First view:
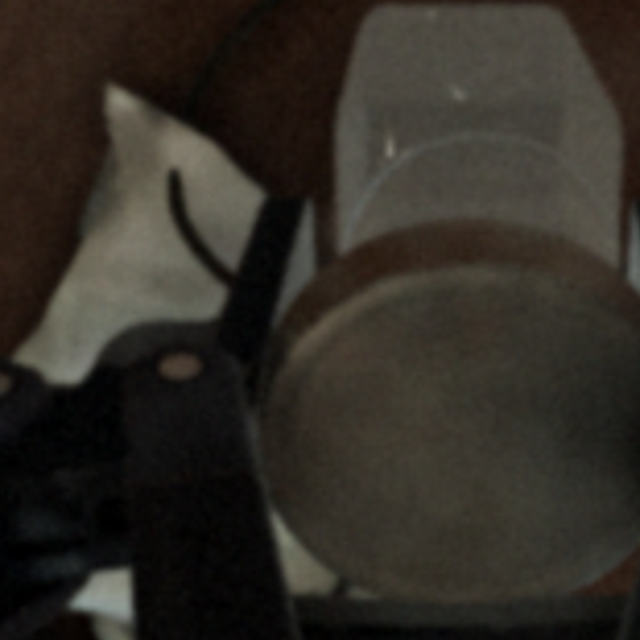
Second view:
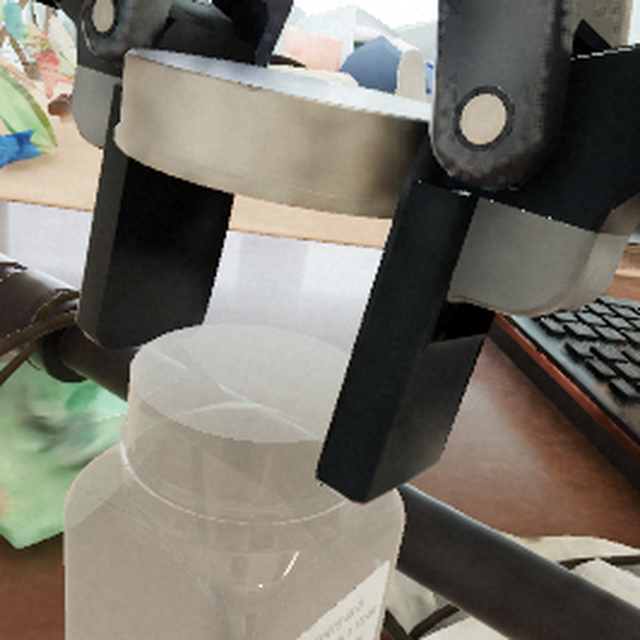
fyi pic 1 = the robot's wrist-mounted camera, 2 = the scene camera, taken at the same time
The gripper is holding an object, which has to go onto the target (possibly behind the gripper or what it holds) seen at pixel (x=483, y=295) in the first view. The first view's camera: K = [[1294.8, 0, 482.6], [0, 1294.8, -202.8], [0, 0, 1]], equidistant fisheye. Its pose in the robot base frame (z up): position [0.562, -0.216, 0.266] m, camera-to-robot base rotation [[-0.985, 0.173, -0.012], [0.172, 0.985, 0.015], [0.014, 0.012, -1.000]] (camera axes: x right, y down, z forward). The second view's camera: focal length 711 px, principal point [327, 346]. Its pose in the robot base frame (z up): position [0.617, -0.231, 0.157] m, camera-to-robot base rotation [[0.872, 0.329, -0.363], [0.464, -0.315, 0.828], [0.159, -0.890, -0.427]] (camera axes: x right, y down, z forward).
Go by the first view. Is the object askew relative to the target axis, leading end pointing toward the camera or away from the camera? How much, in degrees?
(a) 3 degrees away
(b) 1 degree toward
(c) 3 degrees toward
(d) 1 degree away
c
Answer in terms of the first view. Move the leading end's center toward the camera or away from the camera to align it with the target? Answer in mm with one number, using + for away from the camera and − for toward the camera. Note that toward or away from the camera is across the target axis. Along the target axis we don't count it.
-0.1
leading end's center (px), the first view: [468, 403]
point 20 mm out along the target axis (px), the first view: [486, 360]
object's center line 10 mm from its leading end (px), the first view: [468, 452]
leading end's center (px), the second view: [297, 171]
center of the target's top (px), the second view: [256, 374]
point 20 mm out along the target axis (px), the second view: [273, 246]
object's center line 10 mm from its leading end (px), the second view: [311, 90]
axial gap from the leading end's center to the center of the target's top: 30.8 mm
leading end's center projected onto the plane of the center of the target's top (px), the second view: [267, 379]
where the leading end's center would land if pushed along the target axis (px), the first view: [467, 296]
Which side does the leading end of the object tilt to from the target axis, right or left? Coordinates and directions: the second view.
left
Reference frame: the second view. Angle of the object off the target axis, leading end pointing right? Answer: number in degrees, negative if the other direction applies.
-2
